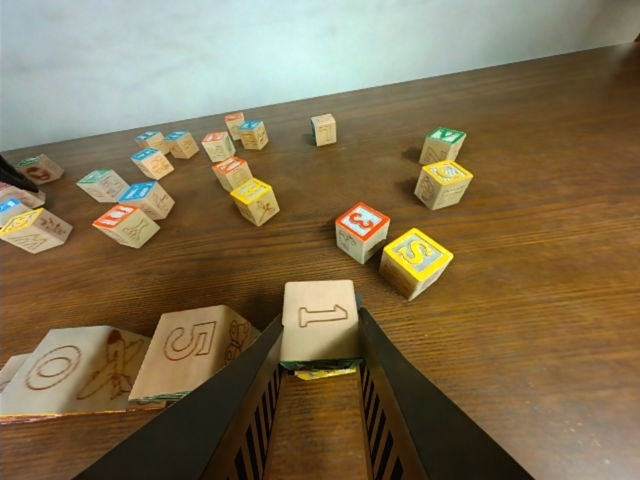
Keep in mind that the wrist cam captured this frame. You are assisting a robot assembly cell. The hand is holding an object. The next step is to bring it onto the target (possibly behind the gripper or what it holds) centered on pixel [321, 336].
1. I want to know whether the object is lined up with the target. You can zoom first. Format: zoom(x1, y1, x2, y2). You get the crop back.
zoom(250, 260, 390, 400)
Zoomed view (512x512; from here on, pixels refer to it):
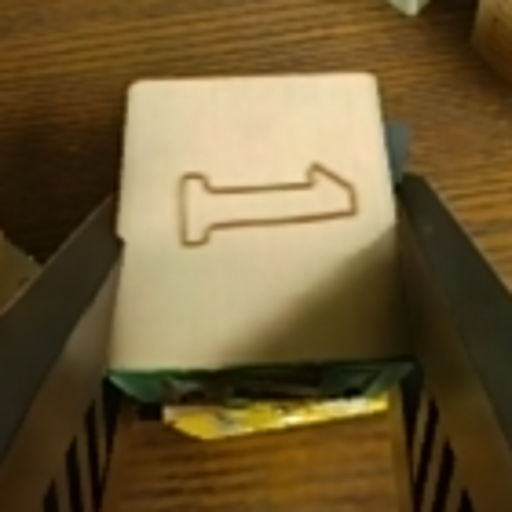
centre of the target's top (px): [263, 278]
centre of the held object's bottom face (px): [259, 274]
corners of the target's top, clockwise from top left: [154, 191], [345, 157], [394, 384], [164, 424]
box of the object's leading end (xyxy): [145, 162, 381, 409]
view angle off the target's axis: 14.1°
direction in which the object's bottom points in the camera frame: [0.01, 0.63, 0.78]

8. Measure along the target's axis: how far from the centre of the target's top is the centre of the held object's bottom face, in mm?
Hard to tell when looking along the axis: about 0 to 10 mm. A side view would settle it.
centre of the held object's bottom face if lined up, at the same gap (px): [260, 272]
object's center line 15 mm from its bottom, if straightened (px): [245, 243]
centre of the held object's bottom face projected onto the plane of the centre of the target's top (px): [261, 280]

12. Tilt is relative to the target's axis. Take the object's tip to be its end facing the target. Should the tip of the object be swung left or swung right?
It should be swung right.

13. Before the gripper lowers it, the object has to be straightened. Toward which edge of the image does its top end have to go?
Left

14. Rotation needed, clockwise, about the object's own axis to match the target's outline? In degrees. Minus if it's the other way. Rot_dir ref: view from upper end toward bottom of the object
-5.7

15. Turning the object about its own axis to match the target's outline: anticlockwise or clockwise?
anticlockwise

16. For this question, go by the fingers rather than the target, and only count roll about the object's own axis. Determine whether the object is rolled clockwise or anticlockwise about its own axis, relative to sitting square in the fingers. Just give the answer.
anticlockwise

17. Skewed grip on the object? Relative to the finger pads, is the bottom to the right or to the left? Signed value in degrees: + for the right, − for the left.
0.1
